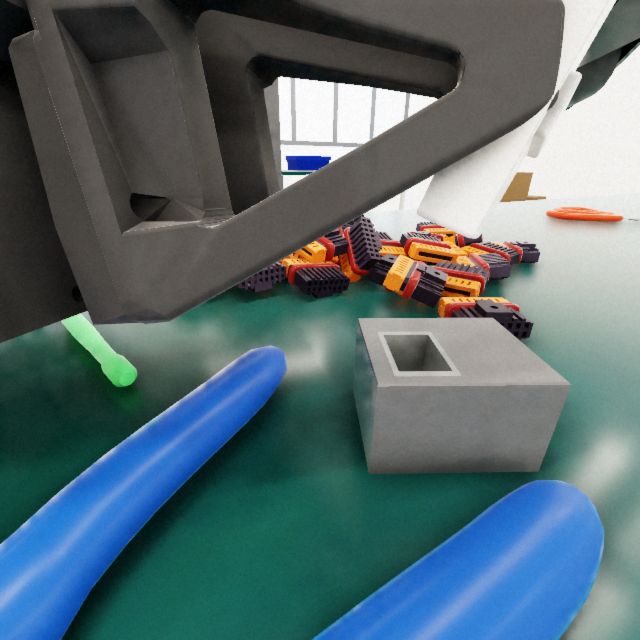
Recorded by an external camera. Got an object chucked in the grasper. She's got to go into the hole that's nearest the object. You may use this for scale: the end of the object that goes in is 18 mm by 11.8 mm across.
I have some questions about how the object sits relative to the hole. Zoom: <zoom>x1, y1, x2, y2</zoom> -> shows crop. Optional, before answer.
<zoom>240, 110, 620, 490</zoom>
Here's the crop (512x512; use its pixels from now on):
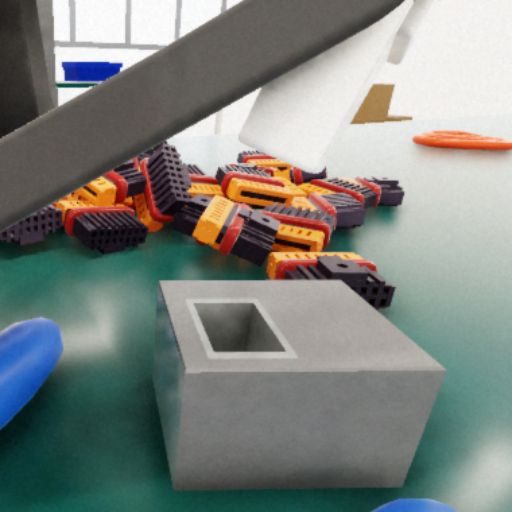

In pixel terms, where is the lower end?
(281, 159)

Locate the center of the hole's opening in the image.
(235, 325)

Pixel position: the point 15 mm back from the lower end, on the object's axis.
(334, 60)

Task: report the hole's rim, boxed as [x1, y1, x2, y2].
[193, 302, 286, 352]

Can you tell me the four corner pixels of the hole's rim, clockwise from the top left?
(193, 303), (253, 302), (286, 351), (214, 352)

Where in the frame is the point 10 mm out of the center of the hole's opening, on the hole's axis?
(242, 280)

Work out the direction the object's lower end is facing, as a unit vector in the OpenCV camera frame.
[-0.36, 0.85, 0.39]

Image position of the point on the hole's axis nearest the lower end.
(260, 151)

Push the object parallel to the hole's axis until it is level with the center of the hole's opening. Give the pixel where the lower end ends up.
(251, 344)

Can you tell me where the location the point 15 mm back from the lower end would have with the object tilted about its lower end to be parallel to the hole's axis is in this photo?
(298, 52)

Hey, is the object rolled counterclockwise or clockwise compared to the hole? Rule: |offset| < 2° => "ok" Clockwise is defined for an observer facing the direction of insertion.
Clockwise

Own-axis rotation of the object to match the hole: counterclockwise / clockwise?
Counterclockwise

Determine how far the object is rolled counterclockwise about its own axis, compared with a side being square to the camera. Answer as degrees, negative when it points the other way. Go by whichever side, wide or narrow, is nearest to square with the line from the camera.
-7.3

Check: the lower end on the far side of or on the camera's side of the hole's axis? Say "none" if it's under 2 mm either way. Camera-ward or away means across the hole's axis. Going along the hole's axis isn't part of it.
Camera's side

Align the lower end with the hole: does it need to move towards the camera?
No

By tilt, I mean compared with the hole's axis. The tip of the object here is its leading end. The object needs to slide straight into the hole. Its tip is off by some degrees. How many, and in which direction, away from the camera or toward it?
7.2 degrees, toward the camera.

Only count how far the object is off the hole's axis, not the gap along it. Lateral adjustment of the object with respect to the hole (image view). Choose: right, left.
Left

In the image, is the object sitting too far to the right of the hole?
Yes

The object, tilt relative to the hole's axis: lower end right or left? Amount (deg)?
Left, 19.7°

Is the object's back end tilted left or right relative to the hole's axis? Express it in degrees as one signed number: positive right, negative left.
+19.7
